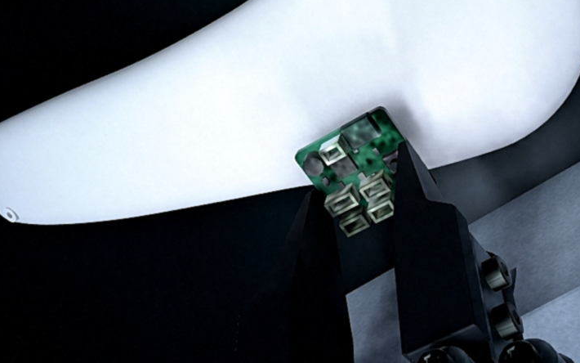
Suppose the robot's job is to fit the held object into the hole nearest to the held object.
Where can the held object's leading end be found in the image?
(392, 213)

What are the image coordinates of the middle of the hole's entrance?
(464, 306)

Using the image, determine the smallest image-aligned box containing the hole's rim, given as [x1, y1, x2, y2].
[415, 268, 516, 343]

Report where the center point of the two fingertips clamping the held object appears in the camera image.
(363, 169)

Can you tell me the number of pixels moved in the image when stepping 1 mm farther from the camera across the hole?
2.1

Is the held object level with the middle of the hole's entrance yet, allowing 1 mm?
no

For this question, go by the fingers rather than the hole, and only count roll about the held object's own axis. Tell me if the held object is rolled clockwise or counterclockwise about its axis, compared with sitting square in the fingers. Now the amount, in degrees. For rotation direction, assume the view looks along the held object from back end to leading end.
2° clockwise

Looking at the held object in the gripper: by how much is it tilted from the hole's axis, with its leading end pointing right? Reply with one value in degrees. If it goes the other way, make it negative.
-1

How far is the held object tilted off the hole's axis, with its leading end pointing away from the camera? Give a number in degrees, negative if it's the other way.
+5

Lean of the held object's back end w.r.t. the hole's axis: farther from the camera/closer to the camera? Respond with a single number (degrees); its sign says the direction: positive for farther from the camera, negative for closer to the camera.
-5
